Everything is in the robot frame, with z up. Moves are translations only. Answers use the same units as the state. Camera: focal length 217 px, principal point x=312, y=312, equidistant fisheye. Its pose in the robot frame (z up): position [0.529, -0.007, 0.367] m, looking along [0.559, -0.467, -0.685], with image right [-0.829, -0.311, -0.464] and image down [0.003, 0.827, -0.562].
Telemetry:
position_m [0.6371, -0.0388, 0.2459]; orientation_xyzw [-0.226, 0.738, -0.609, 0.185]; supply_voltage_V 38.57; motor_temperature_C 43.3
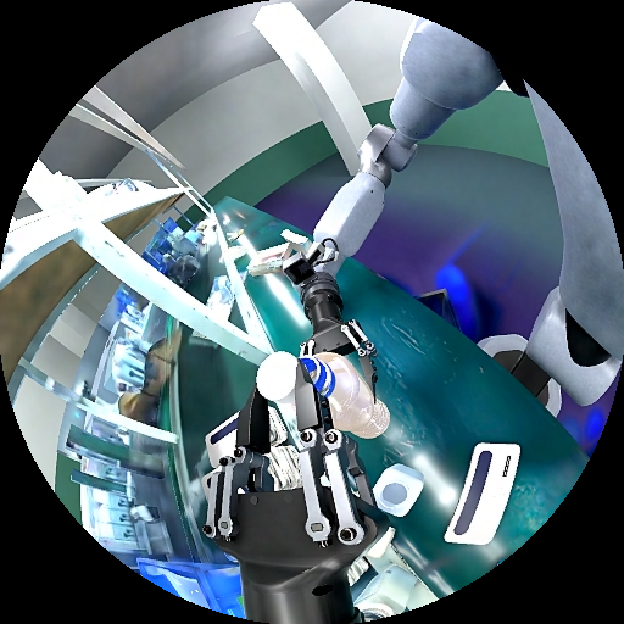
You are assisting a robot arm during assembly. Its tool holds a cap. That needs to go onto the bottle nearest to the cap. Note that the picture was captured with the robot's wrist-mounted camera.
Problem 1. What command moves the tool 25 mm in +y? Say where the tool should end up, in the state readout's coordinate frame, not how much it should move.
[0.6371, -0.0138, 0.2459]
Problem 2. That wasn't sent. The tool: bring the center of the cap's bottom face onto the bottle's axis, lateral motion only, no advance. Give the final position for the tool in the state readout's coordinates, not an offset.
[0.6282, -0.0473, 0.2459]
